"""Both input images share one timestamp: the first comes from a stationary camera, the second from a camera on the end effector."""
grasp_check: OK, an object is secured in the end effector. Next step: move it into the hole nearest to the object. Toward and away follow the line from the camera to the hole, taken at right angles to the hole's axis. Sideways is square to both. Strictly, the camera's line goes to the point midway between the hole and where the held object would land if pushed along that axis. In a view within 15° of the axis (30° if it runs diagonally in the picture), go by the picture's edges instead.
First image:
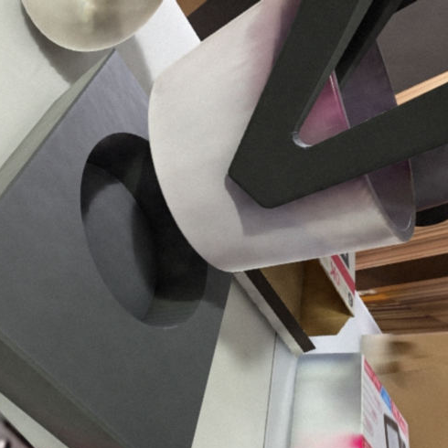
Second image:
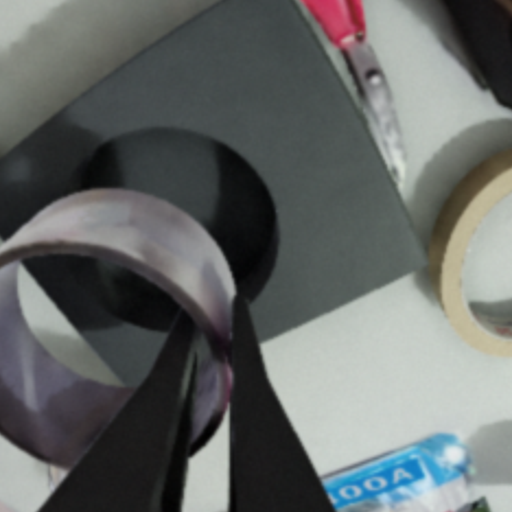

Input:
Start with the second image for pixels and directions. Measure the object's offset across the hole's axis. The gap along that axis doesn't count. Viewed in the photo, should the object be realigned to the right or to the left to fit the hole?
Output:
Right
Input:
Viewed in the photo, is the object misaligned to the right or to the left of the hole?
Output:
Left
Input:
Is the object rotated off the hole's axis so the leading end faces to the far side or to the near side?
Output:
Far side
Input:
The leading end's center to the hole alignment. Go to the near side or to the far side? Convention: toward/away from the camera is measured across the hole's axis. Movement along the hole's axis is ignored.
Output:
Near side
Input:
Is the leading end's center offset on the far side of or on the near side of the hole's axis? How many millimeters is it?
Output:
18.2 mm to the far side
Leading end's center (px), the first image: (213, 167)
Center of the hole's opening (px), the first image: (152, 228)
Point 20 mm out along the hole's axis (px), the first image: (202, 210)
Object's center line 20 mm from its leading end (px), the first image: (275, 141)
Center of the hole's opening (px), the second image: (165, 238)
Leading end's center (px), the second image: (117, 301)
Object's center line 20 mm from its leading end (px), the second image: (102, 333)
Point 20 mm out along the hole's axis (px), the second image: (156, 263)
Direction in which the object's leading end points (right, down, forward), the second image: [0.13, -0.49, 0.86]
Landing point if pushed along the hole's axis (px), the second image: (131, 271)
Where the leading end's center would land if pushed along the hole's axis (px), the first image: (159, 191)
